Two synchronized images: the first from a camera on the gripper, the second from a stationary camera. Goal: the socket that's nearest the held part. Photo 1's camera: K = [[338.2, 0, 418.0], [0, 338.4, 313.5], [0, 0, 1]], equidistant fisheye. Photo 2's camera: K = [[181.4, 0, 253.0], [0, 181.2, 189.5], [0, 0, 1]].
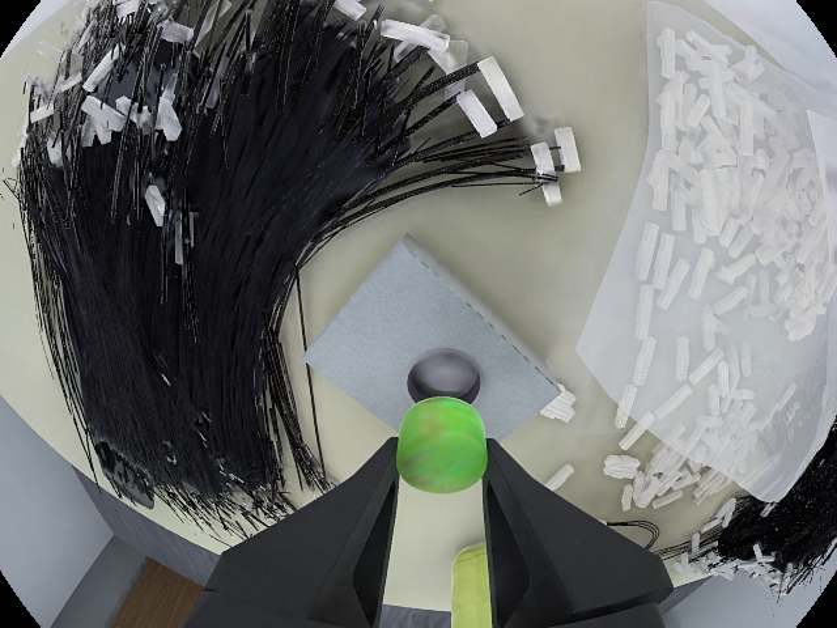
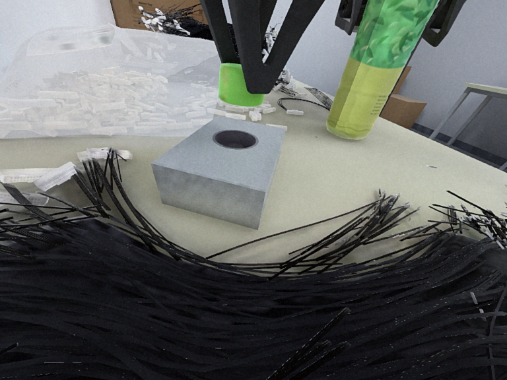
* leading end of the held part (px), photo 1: (441, 429)
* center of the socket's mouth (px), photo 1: (443, 385)
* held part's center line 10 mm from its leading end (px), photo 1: (441, 448)
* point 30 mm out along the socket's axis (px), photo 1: (444, 429)
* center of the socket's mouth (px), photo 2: (235, 138)
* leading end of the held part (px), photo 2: (241, 100)
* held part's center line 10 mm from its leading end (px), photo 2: (242, 83)
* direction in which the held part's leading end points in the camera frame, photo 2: [-0.13, 0.77, 0.62]
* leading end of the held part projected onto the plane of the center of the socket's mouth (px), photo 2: (238, 138)
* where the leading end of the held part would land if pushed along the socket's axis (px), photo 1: (442, 388)
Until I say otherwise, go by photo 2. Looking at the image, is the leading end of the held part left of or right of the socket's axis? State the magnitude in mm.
right, 2.1 mm
